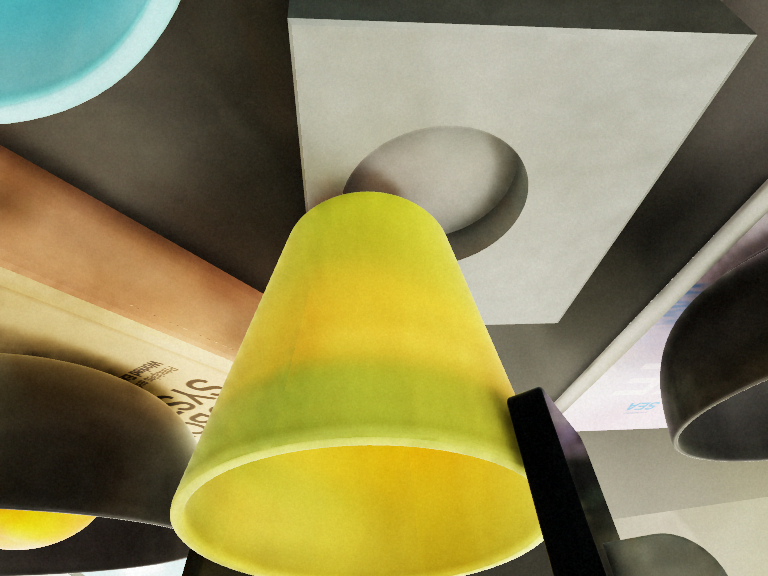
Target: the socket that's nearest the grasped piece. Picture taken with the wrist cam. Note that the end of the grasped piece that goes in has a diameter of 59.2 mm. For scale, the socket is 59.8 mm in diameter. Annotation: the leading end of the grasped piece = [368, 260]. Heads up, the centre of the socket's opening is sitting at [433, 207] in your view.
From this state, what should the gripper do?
Swing the grasped piece's tail end 11 degrees away from the camera, pivoting on its leading end. Move the grasped piece 23.3 mm right and 15.0 mm towards the camera. Then push it straight in.
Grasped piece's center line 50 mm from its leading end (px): [367, 384]
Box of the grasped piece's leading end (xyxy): [286, 189, 448, 316]
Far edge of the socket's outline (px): [435, 265]
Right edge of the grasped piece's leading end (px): [450, 251]
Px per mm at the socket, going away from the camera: 2.3
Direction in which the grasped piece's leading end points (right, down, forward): [-0.02, -0.69, 0.72]
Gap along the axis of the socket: 5.9 mm
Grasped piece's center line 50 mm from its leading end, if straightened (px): [377, 401]
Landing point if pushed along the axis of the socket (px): [367, 247]
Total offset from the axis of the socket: 27.7 mm
